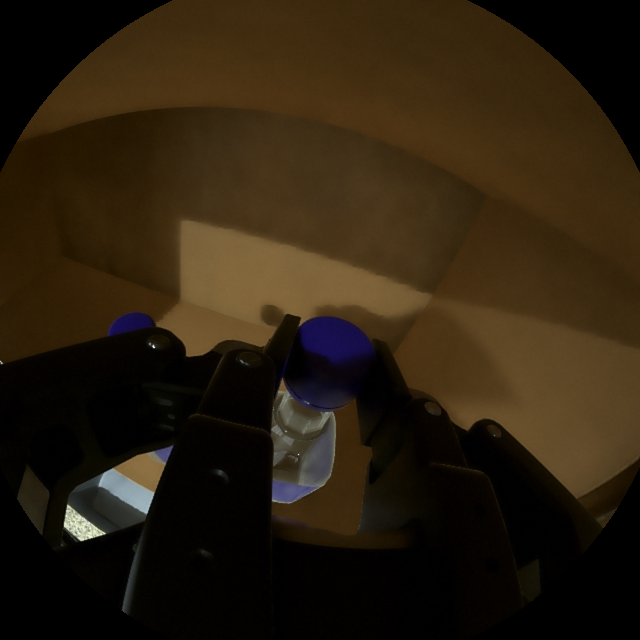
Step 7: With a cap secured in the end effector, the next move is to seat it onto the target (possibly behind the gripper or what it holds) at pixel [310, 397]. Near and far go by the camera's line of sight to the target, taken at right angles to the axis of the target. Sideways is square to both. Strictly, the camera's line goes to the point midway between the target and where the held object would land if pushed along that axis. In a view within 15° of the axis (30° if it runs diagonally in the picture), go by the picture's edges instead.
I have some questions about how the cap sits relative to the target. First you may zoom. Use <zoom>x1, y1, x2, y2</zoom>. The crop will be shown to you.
<zoom>200, 290, 390, 480</zoom>
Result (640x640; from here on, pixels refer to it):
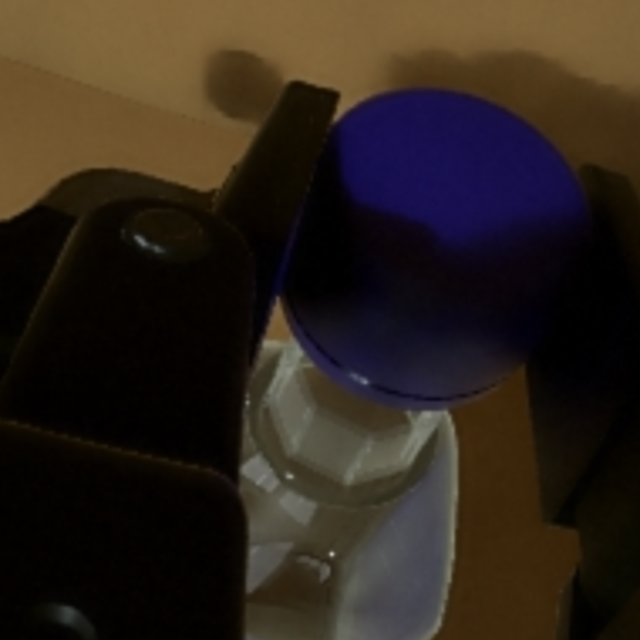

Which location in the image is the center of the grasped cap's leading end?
(410, 288)

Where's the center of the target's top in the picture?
(373, 361)

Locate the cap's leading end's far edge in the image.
(455, 198)

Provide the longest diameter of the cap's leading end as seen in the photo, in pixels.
266

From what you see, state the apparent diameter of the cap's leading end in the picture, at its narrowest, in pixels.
219

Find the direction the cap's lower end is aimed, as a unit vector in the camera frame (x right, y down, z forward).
[-0.26, 0.67, 0.70]

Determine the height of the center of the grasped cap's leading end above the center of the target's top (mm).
24.8

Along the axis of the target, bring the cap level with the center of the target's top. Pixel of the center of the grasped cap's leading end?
(358, 390)

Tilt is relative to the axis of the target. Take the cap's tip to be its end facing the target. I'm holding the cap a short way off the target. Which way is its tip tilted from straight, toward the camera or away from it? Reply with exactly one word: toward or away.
away

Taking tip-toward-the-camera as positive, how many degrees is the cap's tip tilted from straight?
-6 degrees

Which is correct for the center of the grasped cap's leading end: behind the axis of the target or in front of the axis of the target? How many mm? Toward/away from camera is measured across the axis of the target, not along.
5.6 mm in front

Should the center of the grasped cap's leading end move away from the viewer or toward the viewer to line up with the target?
away
